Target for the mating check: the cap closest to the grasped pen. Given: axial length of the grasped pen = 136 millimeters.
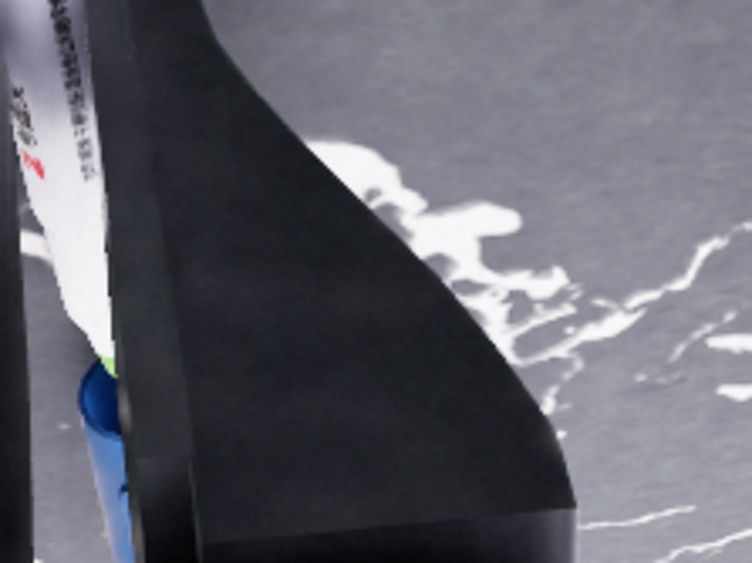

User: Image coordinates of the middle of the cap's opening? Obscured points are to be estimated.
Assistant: [129, 393]

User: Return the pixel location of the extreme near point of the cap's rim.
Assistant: [138, 433]

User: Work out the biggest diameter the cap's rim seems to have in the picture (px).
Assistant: 90 px

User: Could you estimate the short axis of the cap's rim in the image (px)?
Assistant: 80 px

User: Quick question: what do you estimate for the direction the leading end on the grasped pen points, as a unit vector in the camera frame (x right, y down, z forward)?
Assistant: [0.08, 0.61, 0.79]

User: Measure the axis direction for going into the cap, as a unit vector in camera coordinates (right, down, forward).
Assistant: [0.09, 0.62, 0.78]

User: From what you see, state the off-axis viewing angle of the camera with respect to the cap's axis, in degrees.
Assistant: 28°

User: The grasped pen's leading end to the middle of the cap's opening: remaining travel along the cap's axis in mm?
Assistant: 0.2 mm

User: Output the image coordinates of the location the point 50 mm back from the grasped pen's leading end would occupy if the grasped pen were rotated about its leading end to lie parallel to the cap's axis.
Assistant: [57, 107]

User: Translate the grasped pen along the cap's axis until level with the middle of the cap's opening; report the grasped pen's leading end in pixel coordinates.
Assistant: [119, 373]

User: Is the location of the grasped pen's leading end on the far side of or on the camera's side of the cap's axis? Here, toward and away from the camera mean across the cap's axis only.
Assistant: Far side

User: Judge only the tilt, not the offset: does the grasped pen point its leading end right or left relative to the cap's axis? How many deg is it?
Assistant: Left, 1°

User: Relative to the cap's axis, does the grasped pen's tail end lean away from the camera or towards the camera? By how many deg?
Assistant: Towards, 2°

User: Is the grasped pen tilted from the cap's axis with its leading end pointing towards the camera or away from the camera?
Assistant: Away
